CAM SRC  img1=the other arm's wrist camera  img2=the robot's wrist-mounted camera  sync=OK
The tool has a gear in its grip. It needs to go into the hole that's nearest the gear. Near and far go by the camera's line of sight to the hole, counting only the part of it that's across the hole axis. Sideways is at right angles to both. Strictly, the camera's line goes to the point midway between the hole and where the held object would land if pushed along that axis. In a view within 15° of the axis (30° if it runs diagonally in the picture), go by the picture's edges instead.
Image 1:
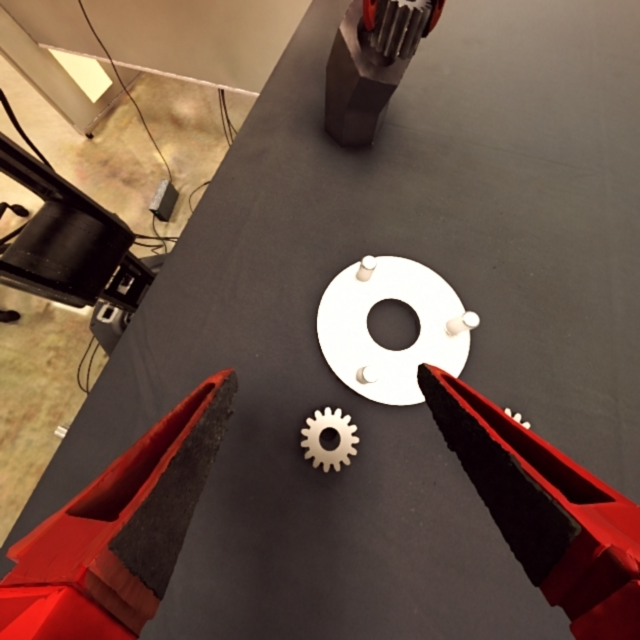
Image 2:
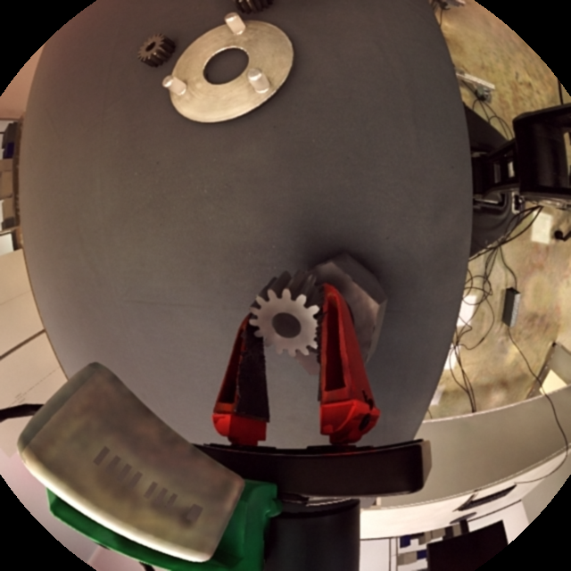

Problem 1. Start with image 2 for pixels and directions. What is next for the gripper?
Swing the gear's tail end 24.5 deg toward the top of the picture and 4.8 deg away from the viewer, pivoting on its leading end. Move the gear 16.2 mm toward the bottom of the picture and 4.1 mm toward the viewer. Then guide it straight in.
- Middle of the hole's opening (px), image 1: (378, 39)
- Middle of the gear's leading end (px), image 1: (391, 46)
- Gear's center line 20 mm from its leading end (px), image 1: (403, 8)
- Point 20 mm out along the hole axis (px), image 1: (392, 11)
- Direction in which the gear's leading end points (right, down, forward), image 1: [-0.15, 0.33, 0.93]
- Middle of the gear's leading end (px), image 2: (298, 302)
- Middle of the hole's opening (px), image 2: (321, 322)
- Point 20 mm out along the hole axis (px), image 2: (306, 329)
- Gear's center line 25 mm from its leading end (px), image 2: (286, 325)
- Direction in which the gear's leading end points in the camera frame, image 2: [0.30, -0.41, 0.86]
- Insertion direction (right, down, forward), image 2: [0.54, -0.05, 0.84]
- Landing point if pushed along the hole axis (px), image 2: (307, 300)
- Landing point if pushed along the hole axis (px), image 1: (383, 60)

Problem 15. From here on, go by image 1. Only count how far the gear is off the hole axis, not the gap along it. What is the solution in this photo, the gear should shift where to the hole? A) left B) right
A

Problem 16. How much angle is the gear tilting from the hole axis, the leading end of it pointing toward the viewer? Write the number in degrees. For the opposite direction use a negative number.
19.0

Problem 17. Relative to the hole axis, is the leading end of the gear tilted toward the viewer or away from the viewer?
Toward
